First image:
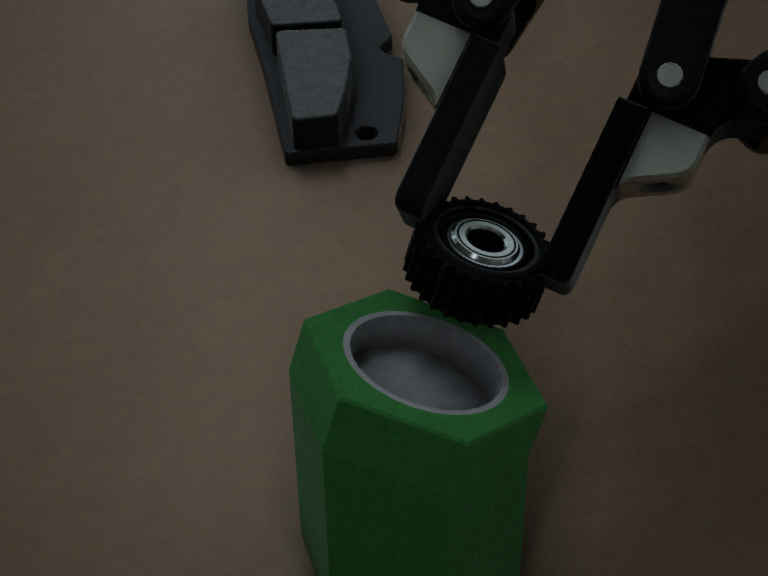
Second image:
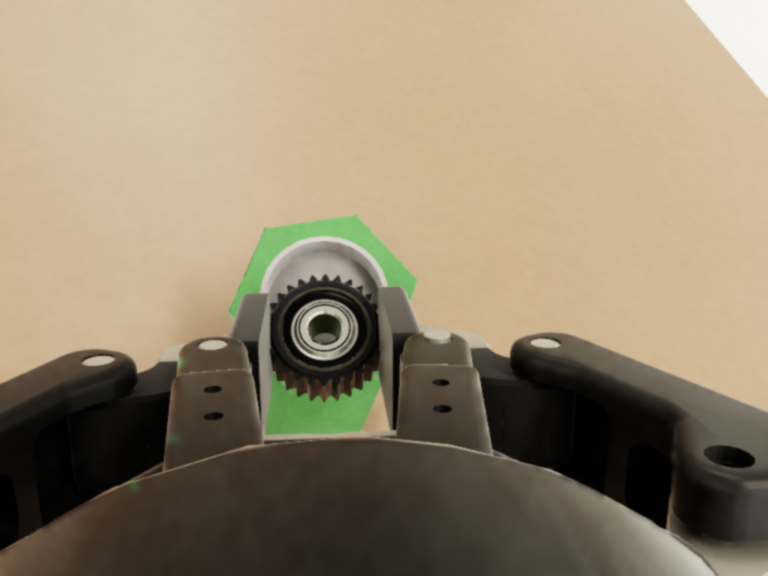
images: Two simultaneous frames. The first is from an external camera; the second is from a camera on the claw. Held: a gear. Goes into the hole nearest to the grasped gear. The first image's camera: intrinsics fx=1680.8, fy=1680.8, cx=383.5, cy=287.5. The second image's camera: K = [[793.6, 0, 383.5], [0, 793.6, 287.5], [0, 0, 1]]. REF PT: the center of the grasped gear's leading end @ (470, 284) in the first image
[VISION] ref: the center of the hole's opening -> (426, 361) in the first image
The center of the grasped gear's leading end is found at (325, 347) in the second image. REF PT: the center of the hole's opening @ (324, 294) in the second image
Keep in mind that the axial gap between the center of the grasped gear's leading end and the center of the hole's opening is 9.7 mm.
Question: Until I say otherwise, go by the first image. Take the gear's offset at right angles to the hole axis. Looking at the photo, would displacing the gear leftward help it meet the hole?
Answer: Yes
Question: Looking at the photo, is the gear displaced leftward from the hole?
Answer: No
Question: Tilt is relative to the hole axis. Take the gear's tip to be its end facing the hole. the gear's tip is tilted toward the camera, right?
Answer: no
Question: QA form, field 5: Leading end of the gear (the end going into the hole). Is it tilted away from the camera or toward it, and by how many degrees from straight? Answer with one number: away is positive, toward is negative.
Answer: 7°
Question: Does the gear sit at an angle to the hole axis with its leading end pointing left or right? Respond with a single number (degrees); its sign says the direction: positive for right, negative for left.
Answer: 0
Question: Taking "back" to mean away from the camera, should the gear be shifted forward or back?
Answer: forward
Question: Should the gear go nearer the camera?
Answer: Yes
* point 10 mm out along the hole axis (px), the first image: (440, 319)
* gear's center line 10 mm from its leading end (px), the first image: (483, 246)
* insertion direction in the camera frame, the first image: [-0.27, 0.82, 0.50]
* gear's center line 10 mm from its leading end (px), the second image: (324, 331)
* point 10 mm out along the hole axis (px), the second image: (325, 280)
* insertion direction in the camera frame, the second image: [-0.08, 0.36, 0.93]
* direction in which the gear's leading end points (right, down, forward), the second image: [-0.06, 0.46, 0.89]
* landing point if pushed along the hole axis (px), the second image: (324, 358)
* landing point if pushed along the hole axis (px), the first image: (456, 324)
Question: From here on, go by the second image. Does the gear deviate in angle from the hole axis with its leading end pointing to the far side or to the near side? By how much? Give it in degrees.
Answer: near side, 7 degrees
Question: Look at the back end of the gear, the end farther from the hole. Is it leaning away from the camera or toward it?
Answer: Away
